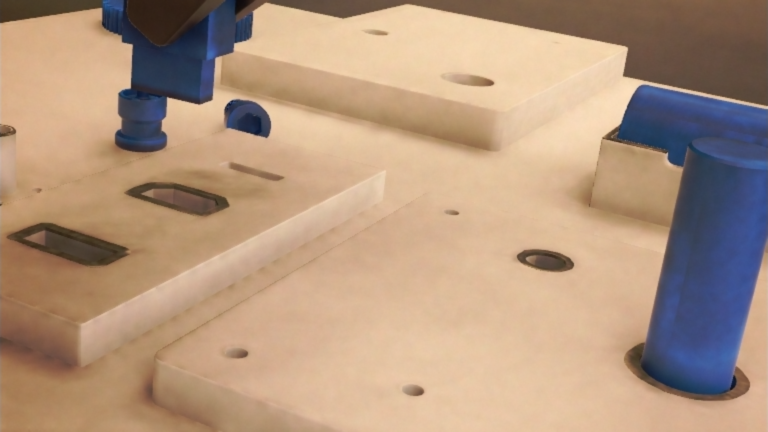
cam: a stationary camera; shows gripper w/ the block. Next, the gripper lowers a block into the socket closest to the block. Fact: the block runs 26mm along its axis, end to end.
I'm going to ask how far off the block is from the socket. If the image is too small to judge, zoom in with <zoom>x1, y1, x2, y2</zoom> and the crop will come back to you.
<zoom>60, 20, 300, 260</zoom>
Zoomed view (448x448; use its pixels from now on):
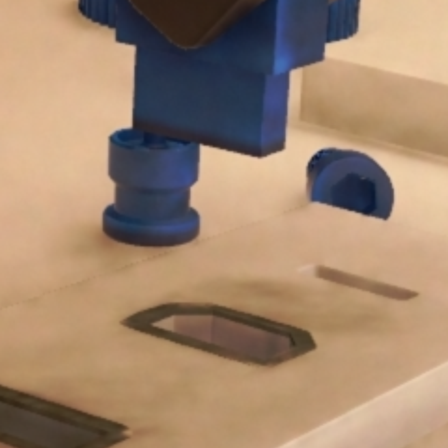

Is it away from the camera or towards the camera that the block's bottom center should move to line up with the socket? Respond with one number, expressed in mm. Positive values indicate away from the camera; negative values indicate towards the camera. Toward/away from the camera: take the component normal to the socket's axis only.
-1.5

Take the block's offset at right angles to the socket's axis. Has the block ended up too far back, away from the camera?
Yes

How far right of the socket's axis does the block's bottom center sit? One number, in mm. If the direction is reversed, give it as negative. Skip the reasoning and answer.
-2.4

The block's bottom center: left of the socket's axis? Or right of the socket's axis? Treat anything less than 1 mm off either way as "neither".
Left

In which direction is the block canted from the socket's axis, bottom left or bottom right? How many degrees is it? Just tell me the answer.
Left, 1°
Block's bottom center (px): (215, 136)
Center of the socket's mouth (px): (226, 330)
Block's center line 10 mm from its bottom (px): (220, 53)
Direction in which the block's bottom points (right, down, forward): [-0.12, 0.93, 0.34]
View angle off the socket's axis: 70°
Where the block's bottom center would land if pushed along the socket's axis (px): (207, 325)
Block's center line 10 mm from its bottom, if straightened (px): (219, 53)
